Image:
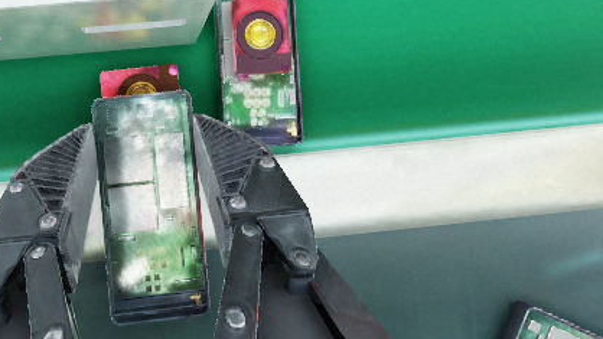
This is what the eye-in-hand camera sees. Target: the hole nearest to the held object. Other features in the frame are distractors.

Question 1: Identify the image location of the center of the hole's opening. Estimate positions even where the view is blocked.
(134, 26)
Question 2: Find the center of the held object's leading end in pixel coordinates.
(141, 94)
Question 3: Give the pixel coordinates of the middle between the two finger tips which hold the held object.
(144, 137)
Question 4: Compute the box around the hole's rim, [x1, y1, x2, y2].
[80, 18, 186, 33]
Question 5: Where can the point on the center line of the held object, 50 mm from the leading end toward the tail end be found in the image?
(151, 192)
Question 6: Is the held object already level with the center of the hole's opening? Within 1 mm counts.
no
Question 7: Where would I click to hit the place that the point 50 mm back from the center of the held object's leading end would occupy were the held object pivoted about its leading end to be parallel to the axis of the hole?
(150, 193)
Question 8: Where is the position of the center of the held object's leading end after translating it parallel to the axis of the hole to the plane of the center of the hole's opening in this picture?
(135, 28)
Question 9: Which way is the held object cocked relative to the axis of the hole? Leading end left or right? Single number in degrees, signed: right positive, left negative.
-1
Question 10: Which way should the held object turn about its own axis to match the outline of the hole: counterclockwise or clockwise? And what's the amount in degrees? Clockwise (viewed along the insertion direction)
0°
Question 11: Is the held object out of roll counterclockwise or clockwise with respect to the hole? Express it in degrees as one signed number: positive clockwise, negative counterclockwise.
0
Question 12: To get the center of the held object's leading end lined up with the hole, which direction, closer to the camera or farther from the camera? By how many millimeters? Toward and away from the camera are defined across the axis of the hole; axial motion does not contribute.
Unclear from this view: somewhere between 11.0 mm closer and 1.0 mm closer. A closer look or another angle would help.
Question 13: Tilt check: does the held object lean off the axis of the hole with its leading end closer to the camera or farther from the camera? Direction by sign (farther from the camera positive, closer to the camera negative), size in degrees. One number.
-1
